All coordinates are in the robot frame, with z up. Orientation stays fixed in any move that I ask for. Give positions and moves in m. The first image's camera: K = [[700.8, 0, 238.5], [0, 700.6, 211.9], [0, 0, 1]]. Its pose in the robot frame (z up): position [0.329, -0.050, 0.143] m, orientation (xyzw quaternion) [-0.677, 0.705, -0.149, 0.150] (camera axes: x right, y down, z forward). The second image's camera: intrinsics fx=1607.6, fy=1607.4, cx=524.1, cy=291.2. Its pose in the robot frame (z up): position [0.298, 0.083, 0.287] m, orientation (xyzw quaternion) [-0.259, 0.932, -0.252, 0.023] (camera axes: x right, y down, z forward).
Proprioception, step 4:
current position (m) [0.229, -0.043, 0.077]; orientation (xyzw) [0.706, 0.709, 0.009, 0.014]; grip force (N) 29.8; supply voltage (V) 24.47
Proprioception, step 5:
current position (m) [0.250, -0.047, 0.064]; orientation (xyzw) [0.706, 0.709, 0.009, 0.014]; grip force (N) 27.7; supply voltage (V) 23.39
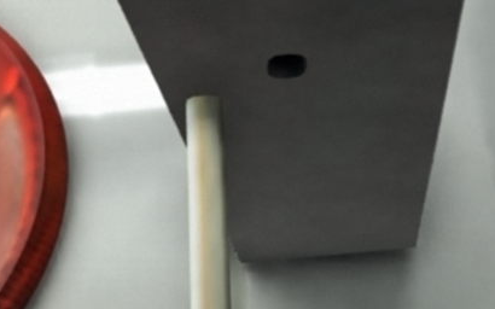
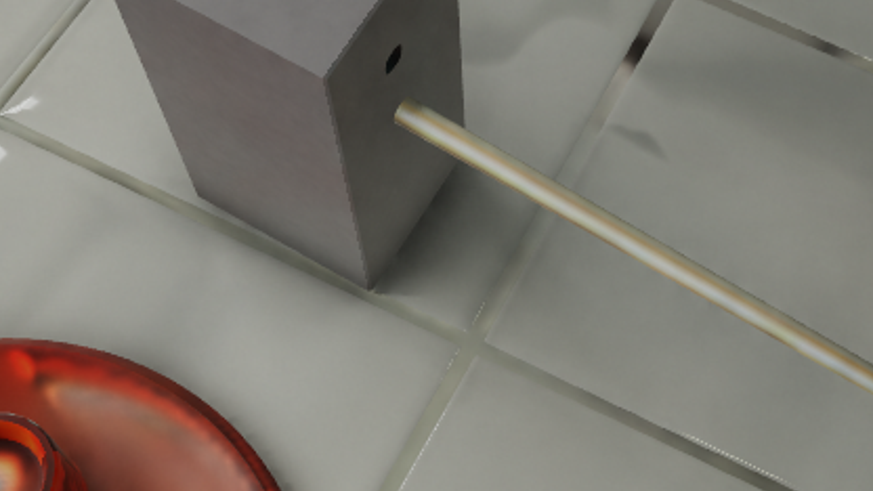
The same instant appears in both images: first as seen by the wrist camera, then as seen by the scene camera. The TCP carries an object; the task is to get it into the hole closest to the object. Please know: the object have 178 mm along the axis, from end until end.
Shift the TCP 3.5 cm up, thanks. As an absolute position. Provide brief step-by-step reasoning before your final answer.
Now at [0.250, -0.047, 0.064]
Move by [0.000, 0.000, 0.035]
x: 0.250 + 0.000 = 0.250
y: -0.047 + 0.000 = -0.047
z: 0.064 + 0.035 = 0.099
=> [0.250, -0.047, 0.099]
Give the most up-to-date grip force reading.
27.7 N
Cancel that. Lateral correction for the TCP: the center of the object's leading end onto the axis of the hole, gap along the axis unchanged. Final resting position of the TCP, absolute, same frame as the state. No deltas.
[0.250, -0.057, 0.060]
